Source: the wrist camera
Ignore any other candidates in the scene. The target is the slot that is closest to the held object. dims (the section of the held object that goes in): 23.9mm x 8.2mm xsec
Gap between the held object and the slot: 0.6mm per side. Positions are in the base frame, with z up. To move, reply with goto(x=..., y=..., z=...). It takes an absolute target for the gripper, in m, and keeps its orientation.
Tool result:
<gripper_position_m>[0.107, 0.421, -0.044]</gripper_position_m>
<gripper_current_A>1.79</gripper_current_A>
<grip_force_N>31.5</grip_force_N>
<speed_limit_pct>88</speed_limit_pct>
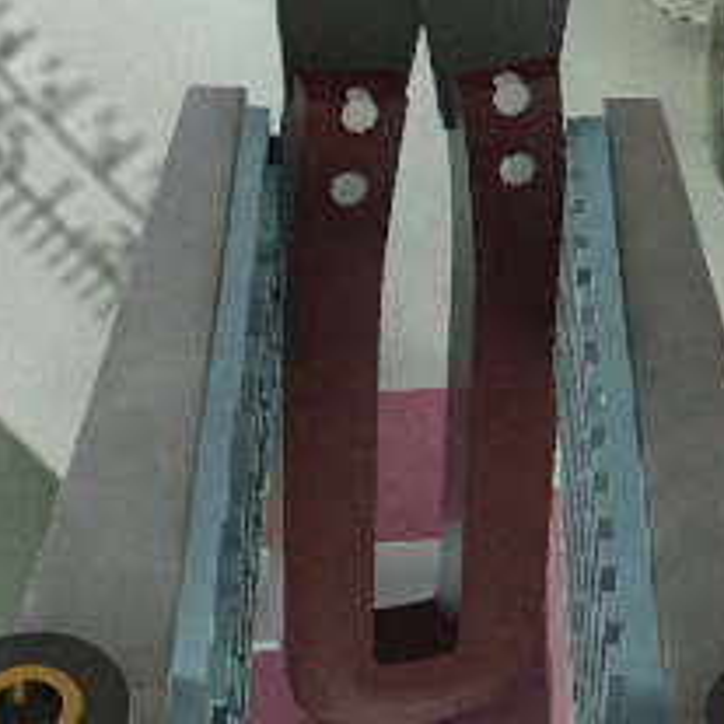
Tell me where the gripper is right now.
[0.107, 0.421, -0.044]
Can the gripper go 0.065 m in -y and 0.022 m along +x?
goto(x=0.129, y=0.356, z=-0.044)
